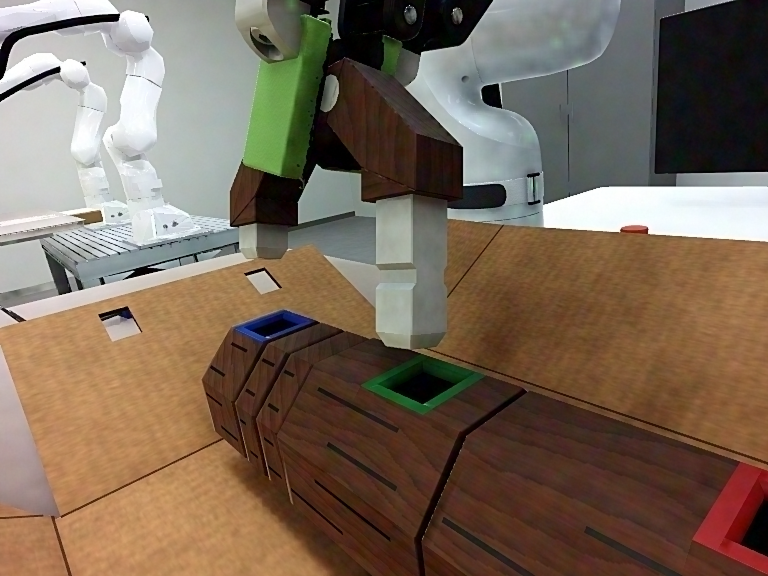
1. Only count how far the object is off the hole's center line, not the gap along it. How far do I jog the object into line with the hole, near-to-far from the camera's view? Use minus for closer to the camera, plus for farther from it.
-1.7 mm

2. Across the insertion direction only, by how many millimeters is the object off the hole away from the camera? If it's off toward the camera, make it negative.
+1.7 mm

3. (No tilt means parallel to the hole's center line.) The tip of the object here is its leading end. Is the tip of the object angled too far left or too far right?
Too far left

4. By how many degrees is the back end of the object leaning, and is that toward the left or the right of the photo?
7°, toward the right.

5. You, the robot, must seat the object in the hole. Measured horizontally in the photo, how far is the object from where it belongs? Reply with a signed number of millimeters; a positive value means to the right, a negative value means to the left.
-1.7 mm

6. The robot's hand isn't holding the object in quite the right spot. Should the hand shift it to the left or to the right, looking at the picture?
It should shift it to the right.

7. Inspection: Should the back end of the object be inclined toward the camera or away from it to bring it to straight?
The back end should be inclined 17° toward the camera.

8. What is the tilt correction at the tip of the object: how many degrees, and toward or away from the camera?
17° away from the camera
